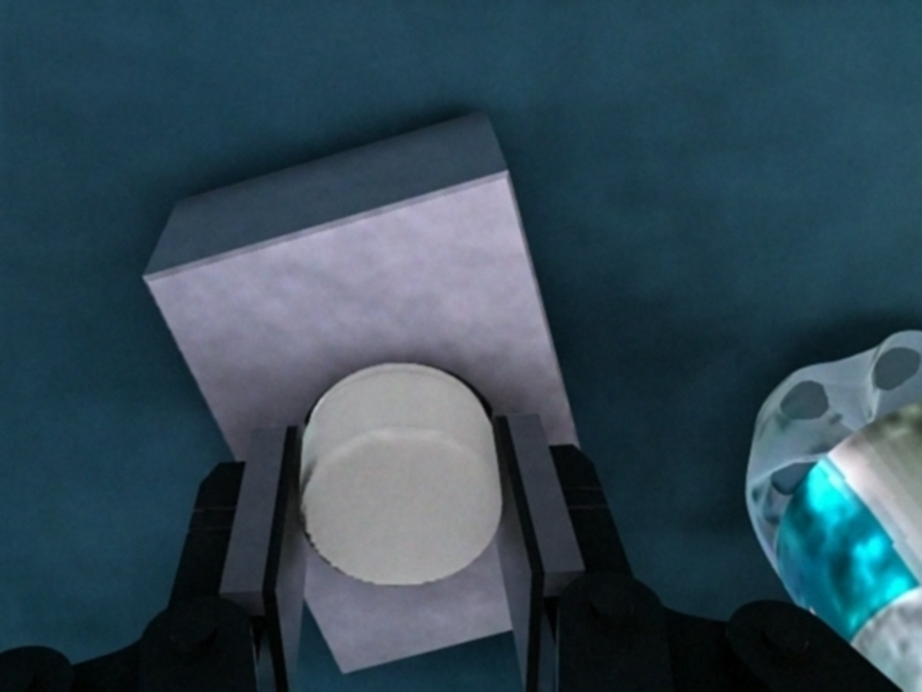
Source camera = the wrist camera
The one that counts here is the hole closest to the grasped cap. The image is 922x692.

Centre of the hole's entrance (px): (401, 448)
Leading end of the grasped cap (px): (398, 439)
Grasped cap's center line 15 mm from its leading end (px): (400, 498)
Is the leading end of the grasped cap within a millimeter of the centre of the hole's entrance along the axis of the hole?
Yes
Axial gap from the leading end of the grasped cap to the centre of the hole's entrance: 0.6 mm
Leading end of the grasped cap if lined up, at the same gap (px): (401, 450)
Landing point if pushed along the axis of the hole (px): (398, 437)
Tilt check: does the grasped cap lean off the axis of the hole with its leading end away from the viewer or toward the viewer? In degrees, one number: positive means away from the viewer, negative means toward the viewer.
0.2
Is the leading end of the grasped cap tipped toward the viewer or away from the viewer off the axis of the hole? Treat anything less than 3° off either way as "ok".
ok
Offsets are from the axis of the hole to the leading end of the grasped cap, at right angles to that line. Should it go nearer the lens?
No
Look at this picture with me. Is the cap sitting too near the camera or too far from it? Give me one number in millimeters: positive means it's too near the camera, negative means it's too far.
+2.1 mm
